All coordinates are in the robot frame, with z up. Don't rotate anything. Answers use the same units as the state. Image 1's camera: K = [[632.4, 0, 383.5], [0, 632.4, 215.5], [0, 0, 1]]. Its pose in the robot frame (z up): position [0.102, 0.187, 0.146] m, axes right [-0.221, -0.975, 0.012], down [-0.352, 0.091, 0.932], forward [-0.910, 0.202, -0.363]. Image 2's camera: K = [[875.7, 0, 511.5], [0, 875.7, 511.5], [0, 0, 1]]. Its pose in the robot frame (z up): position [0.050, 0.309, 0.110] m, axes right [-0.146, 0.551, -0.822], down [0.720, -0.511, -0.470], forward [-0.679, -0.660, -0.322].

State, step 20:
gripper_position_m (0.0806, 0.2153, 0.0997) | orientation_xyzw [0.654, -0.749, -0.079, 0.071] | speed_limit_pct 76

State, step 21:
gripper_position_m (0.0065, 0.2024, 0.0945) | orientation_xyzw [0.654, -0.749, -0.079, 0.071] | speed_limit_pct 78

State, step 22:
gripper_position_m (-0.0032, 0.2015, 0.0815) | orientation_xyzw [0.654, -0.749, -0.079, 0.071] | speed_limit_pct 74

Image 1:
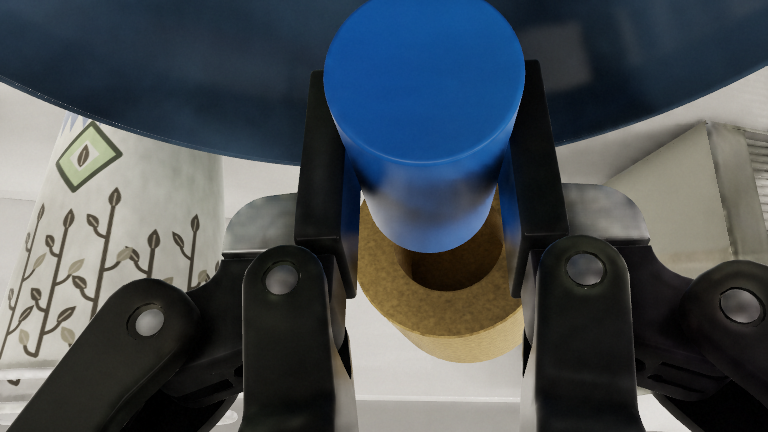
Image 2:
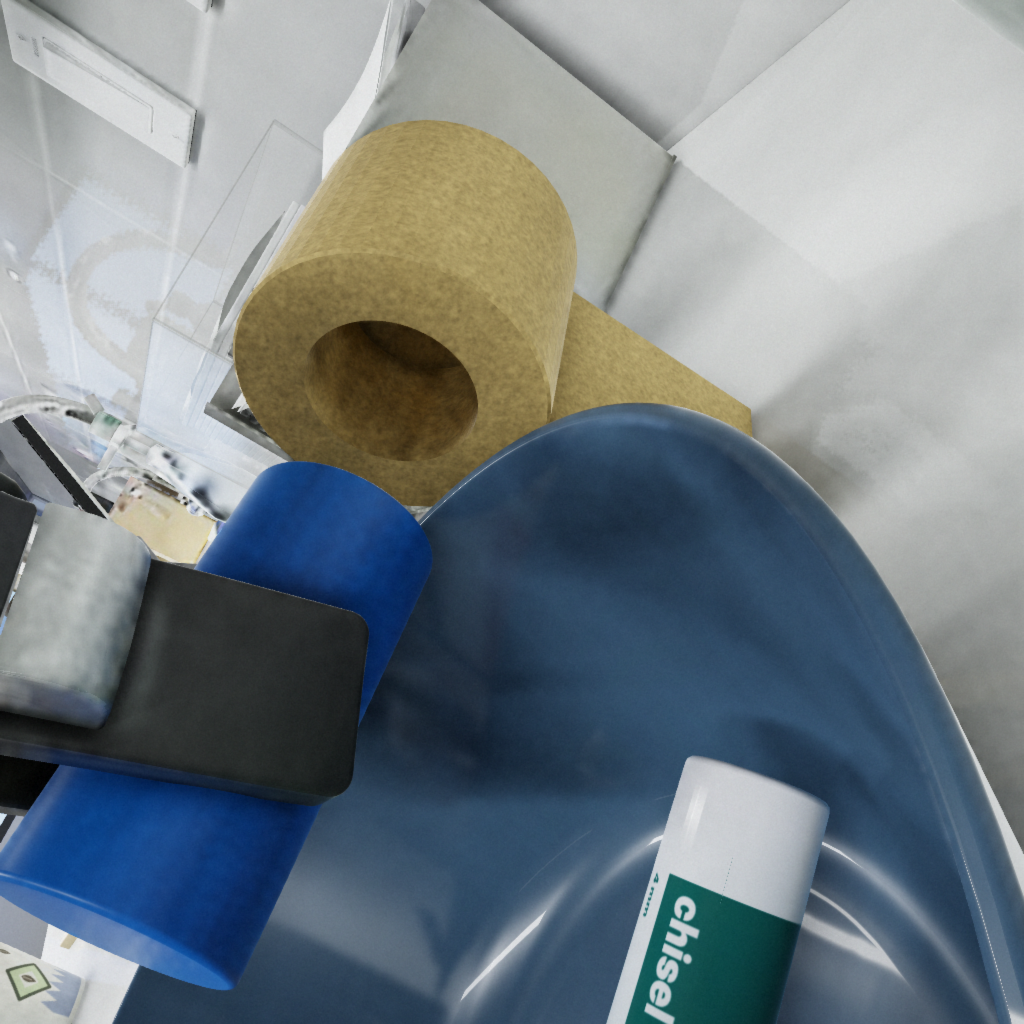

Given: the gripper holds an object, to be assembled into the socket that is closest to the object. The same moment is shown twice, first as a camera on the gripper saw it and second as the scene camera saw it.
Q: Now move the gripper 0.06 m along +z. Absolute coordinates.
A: (-0.0032, 0.2015, 0.1415)
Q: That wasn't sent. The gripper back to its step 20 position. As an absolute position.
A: (0.0806, 0.2153, 0.0997)
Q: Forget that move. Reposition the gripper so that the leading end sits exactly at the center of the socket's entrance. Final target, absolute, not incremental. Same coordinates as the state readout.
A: (-0.0351, 0.2013, 0.0819)
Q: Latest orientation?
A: [0.654, -0.749, -0.079, 0.071]
